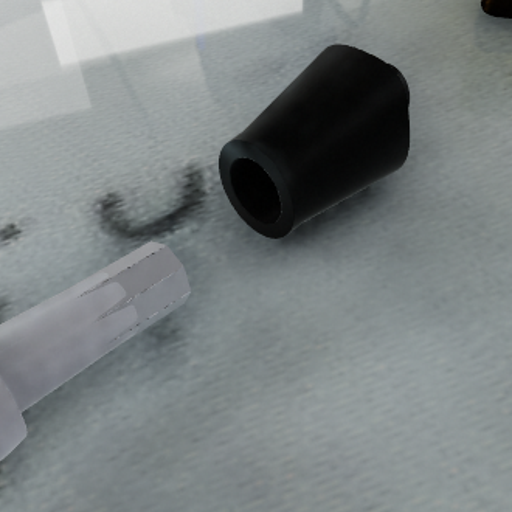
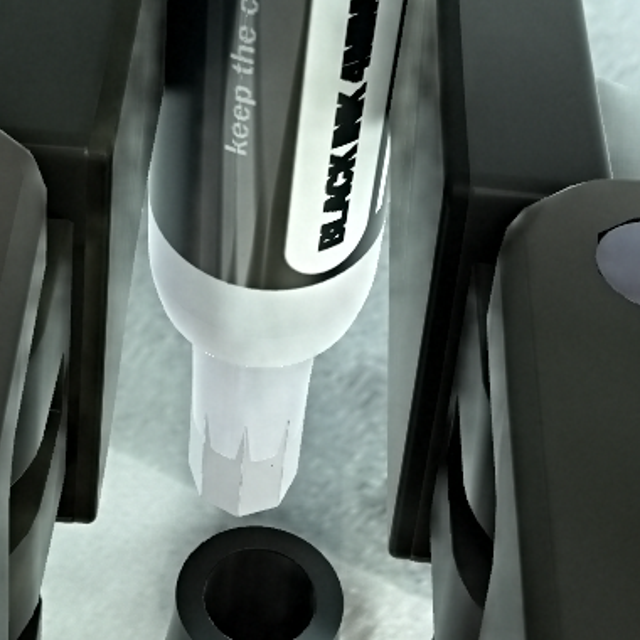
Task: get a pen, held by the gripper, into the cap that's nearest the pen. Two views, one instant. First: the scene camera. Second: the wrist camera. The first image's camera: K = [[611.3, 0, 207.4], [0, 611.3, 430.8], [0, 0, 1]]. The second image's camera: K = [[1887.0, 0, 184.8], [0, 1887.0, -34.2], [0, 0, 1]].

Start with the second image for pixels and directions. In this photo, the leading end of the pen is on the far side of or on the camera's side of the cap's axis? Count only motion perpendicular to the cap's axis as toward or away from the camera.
Camera's side

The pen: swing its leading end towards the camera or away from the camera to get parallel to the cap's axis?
Towards

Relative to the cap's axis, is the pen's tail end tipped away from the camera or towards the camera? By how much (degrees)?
Towards, 9°

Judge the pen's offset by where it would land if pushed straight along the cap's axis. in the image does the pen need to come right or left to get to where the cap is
right
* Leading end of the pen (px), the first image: (167, 273)
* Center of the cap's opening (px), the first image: (254, 192)
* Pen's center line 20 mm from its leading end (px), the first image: (42, 349)
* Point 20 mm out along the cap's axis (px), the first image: (150, 270)
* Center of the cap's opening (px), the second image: (259, 596)
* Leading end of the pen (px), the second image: (242, 466)
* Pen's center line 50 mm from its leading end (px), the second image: (278, 80)
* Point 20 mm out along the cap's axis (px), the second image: (277, 454)
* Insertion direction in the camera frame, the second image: [-0.05, 0.80, 0.60]
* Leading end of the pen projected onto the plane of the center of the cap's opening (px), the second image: (228, 602)
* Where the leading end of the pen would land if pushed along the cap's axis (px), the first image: (268, 195)

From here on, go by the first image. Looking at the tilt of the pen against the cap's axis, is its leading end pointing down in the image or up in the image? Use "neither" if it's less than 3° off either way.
Down
